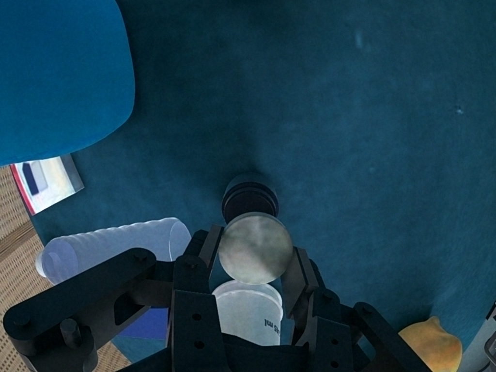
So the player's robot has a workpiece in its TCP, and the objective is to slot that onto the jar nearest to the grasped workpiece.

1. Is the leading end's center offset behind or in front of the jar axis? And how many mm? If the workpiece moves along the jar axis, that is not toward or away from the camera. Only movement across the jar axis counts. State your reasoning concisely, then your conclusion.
Leading end at (255, 245), jar at (249, 216)
Gap along the axis ≈ 26.0 mm
Pushed straight on, it lands at (254, 224)
Its miss has a component of 7.7 px away from the viewer
Scale that way ≈ 1.34 px/mm
Offset = 7.7 / 1.34 = 5.7 mm
Final answer: 5.7 mm behind

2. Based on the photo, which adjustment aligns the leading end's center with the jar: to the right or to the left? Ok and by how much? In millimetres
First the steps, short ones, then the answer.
Leading end at (255, 245), jar at (249, 216)
Gap along the axis ≈ 26.0 mm
Pushed straight on, it lands at (254, 224)
Its miss has a component of 5.0 px to the right
Scale that way ≈ 1.52 px/mm
Offset = 5.0 / 1.52 = 3.3 mm
Final answer: 3.3 mm left

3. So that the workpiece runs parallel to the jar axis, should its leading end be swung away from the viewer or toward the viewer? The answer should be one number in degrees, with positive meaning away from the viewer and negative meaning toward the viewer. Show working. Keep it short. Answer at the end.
Leading end at (255, 245)
10 mm back along its center line: (256, 252)
If it were straight, that would be at (255, 256)
The difference has a component of 3.8 px toward the viewer
At about 1.51 px/mm, that's 3.8 / 1.51 = 2.5 mm
Its tail end leans asin(2.5 / 10) = 14° that way, so its leading end points away from the viewer
Final answer: -14
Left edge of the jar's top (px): (223, 216)
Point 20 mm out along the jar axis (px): (249, 231)
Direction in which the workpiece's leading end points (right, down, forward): [-0.02, -0.09, 1.00]
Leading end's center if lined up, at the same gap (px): (249, 237)
